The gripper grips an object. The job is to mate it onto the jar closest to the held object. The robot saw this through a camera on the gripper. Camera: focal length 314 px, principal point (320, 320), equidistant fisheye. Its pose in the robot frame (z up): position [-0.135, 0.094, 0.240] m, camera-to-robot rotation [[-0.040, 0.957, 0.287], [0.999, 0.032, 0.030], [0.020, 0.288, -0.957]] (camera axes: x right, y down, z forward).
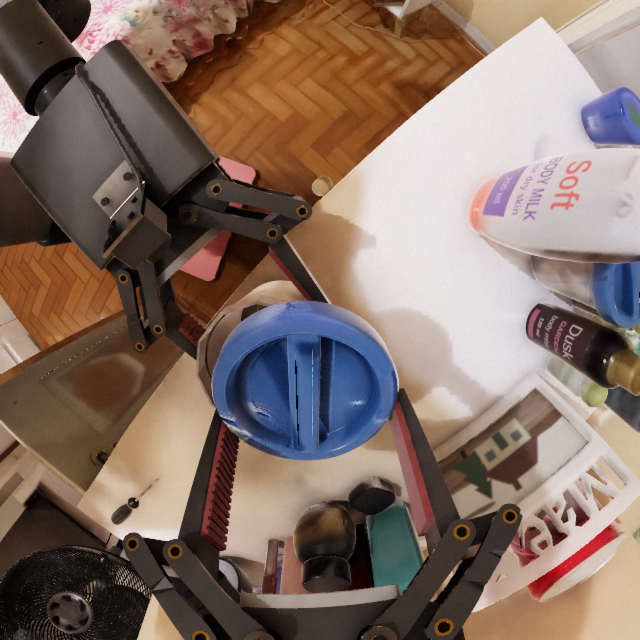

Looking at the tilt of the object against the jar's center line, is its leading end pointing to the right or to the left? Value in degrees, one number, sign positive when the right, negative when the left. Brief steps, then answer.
Leading end at (304, 380)
10 mm back along its center line: (304, 392)
If it were straight, that would be at (303, 389)
The difference has a component of 1.1 px to the right
At about 2.12 px/mm, that's 1.1 / 2.12 = 0.5 mm
Its tail end leans asin(0.5 / 10) = 3° that way, so its leading end points to the left
So: -3

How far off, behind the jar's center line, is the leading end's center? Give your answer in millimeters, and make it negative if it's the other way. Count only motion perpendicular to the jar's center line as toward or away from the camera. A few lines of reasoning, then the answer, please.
Leading end at (304, 380), jar at (264, 373)
Gap along the axis ≈ 8.6 mm
Pushed straight on, it lands at (304, 372)
Its miss has a component of 8.7 px toward the viewer
Scale that way ≈ 1.69 px/mm
Offset = 8.7 / 1.69 = 5.1 mm
So: -5.1

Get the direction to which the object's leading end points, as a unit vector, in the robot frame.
[-0.16, -0.03, -0.99]

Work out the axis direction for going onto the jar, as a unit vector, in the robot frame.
[0.00, 0.00, -1.00]

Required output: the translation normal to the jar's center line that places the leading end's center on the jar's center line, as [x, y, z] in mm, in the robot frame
[1.5, -21.5, 0.0]

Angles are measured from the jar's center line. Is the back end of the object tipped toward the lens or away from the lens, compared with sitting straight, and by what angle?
Away from the lens, 9°

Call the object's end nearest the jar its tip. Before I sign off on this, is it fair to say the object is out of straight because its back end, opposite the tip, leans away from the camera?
Yes

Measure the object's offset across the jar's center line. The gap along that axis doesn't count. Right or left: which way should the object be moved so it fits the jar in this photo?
left
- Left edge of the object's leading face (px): (218, 365)
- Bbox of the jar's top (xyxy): [195, 302, 337, 431]
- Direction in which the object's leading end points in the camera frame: [-0.04, -0.44, 0.90]
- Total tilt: 9 degrees
